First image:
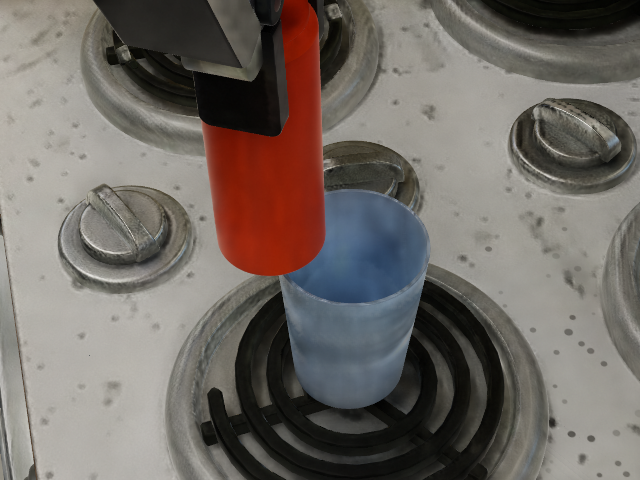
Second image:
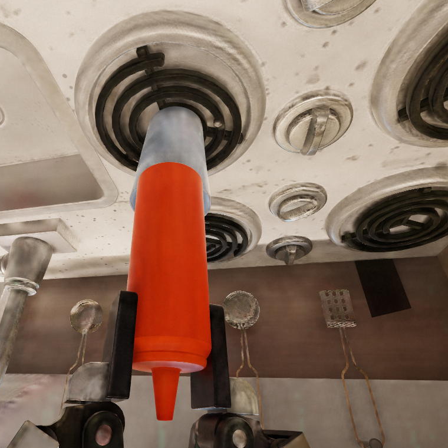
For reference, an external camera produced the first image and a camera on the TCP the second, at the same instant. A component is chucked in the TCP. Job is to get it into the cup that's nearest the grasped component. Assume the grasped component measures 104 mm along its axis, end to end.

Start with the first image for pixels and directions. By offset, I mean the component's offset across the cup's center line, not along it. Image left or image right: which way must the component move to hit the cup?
Image right

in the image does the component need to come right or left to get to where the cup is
right
